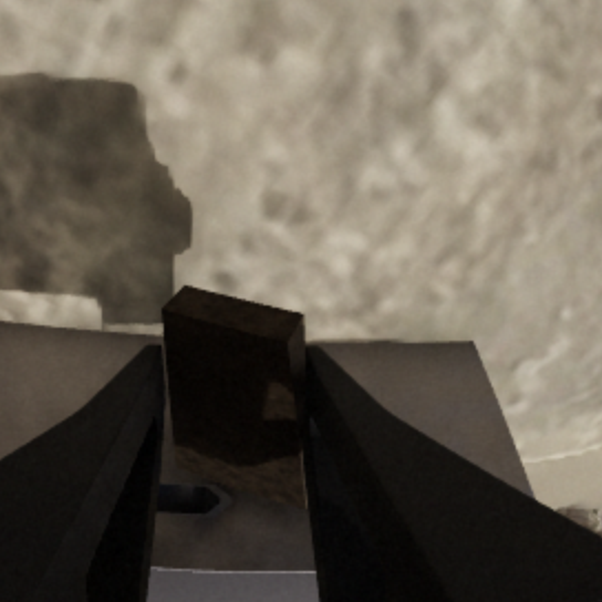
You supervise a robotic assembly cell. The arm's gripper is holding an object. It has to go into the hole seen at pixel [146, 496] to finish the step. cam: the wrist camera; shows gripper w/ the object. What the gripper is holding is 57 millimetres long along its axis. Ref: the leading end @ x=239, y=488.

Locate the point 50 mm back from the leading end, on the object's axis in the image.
x=235, y=338
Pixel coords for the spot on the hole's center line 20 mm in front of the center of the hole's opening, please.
x=140, y=453
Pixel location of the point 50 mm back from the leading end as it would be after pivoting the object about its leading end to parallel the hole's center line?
x=255, y=350
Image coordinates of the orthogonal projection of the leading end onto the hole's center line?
x=144, y=486
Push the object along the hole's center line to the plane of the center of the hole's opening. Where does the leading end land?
x=238, y=498
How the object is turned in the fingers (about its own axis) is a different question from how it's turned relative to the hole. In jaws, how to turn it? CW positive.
-24°
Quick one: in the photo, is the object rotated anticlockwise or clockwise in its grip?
It's rotated clockwise in its grip.
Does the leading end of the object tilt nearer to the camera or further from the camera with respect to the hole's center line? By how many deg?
Nearer, 4°
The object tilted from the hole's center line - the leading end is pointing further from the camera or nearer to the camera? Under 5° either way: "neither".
neither
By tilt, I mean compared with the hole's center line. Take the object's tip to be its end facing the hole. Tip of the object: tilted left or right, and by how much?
Right by 4°
